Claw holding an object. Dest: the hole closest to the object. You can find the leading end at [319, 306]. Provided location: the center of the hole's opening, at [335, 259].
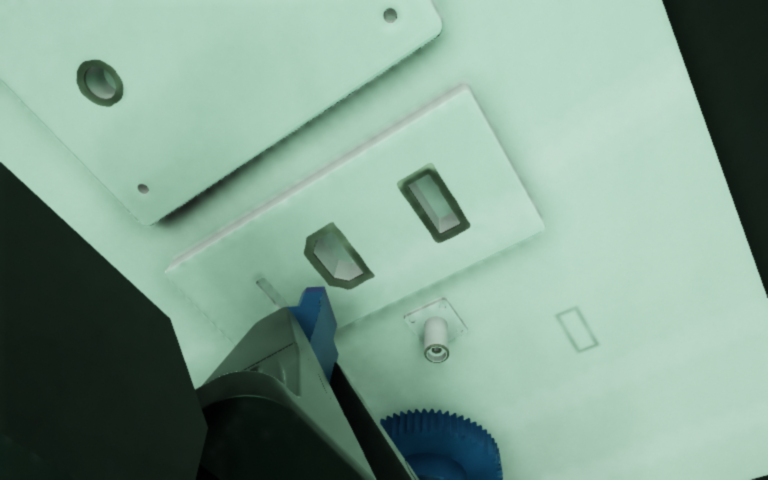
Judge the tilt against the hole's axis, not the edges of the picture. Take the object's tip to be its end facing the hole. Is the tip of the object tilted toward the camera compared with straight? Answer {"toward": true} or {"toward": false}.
{"toward": true}
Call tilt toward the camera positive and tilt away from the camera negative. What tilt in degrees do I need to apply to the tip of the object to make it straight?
-7°
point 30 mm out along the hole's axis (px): [317, 319]
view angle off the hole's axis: 34 degrees
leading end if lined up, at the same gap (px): [328, 281]
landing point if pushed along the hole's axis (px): [326, 284]
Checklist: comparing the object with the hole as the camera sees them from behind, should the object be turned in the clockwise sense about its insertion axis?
No
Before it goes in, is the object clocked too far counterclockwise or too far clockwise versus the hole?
clockwise
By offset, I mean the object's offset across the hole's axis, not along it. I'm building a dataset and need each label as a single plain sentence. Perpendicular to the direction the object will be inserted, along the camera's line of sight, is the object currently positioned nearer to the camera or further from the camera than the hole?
It is positioned further from the camera.
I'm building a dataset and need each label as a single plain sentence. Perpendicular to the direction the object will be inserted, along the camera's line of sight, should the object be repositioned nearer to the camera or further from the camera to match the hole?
It should be repositioned nearer to the camera.
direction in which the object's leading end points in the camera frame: [0.12, -0.60, 0.79]
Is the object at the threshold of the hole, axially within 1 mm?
no
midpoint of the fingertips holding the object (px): [305, 346]
